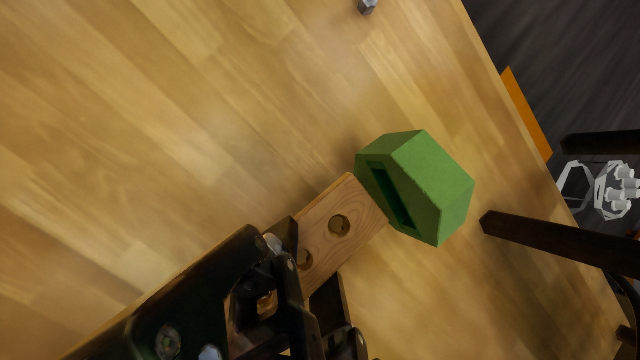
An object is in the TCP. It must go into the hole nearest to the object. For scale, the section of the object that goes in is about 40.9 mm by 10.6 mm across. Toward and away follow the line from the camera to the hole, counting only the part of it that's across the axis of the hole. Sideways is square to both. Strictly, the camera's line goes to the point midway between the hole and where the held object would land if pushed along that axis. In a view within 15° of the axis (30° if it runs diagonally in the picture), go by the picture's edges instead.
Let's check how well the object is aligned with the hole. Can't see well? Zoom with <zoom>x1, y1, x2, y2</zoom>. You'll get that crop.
<zoom>260, 90, 470, 300</zoom>
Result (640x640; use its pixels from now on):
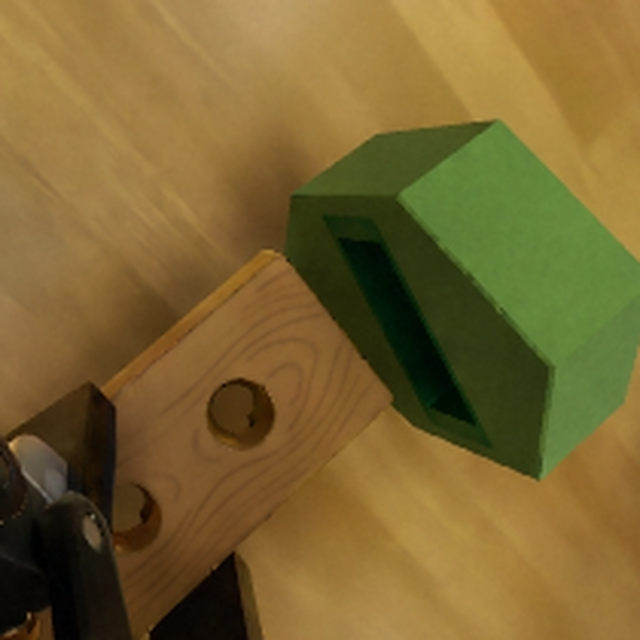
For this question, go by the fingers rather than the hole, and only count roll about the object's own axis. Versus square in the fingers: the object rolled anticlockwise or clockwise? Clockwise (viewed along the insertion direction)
Anticlockwise
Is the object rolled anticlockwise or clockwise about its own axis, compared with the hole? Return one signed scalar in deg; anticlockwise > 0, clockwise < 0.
+6
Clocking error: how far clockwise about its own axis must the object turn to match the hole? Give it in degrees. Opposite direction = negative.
+6
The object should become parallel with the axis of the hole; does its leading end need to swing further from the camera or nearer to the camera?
Further
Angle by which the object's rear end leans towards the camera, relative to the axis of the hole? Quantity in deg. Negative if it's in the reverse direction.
-6
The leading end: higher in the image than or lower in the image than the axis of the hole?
Higher
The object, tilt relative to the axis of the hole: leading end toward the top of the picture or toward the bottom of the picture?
Up
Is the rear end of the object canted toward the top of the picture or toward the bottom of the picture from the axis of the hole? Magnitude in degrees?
Down, 4 deg
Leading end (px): (334, 319)
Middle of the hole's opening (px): (407, 331)
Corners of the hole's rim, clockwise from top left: (337, 237), (383, 242), (477, 426), (426, 407)
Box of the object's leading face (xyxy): [271, 245, 394, 391]
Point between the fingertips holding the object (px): (131, 496)
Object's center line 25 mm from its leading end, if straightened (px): (243, 390)
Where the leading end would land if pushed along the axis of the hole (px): (373, 289)
